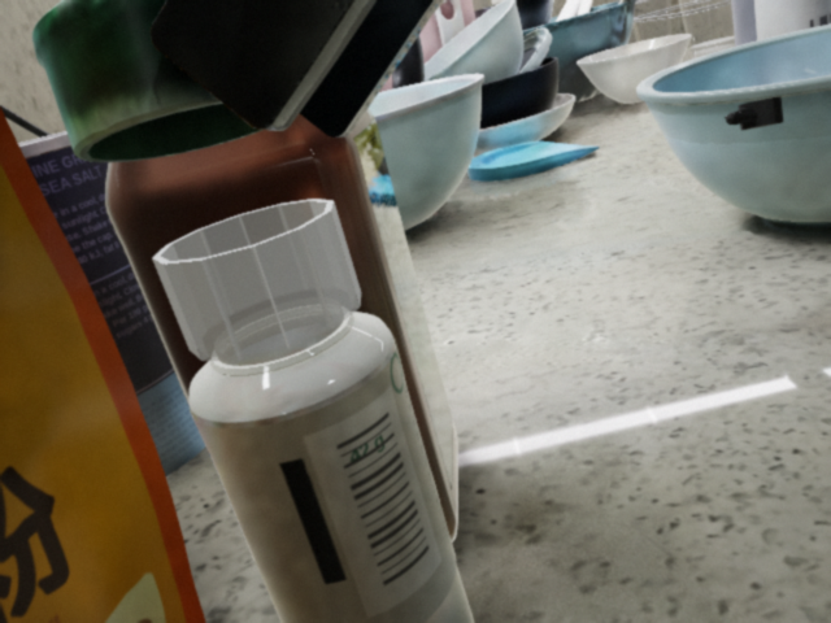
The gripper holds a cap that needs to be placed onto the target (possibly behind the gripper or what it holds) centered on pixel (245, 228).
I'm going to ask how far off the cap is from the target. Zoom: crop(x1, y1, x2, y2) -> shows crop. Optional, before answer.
crop(20, 0, 470, 450)
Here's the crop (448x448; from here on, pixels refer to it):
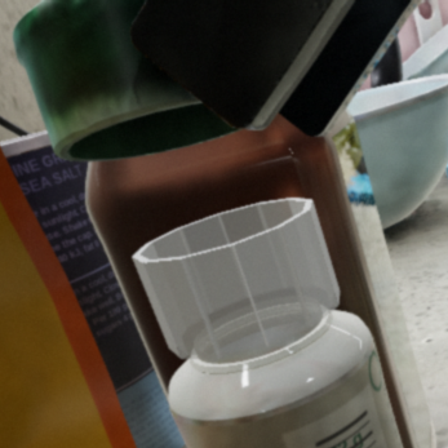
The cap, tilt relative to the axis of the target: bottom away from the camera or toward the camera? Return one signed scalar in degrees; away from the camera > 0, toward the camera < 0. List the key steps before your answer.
If it were straight, the cap would be seen about 87° from end-on
It's seen about 100° from end-on
Its top leans 100 - 87 = 13° away from the camera, so its bottom points toward the camera
=> -13
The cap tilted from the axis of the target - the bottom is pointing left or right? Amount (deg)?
Left, 2°
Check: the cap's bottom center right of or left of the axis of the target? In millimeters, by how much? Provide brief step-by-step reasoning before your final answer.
Bottom at (175, 132), target at (225, 227)
Gap along the axis ≈ 18.2 mm
Pushed straight on, it lands at (210, 231)
Its miss has a component of 14.7 px left
Scale that way ≈ 5.6 px/mm
Offset = 14.7 / 5.6 = 2.6 mm
=> Left, 2.6 mm
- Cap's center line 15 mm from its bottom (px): (147, 45)
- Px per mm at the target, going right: 5.6
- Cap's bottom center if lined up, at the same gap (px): (190, 128)
